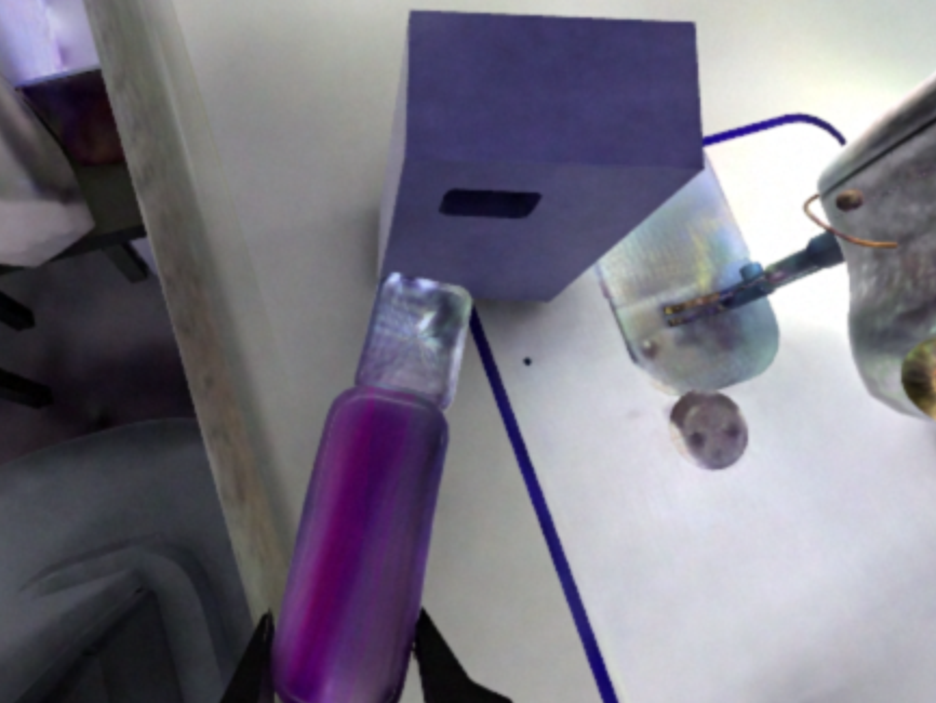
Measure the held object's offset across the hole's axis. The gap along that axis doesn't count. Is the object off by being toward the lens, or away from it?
Toward the lens, 8.5 mm.

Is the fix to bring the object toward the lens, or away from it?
Away from the lens, 8.5 mm.

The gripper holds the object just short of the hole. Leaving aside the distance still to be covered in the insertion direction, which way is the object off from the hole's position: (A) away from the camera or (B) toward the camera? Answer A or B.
B

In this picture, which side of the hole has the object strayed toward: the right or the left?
It has strayed toward the left.

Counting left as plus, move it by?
-15.7 mm

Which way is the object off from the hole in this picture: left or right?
left

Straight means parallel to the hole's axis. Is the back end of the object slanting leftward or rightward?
It slants leftward.

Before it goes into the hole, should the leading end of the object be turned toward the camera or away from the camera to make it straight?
toward

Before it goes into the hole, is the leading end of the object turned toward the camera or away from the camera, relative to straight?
away

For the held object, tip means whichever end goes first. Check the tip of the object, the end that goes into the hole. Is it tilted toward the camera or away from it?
Away from it
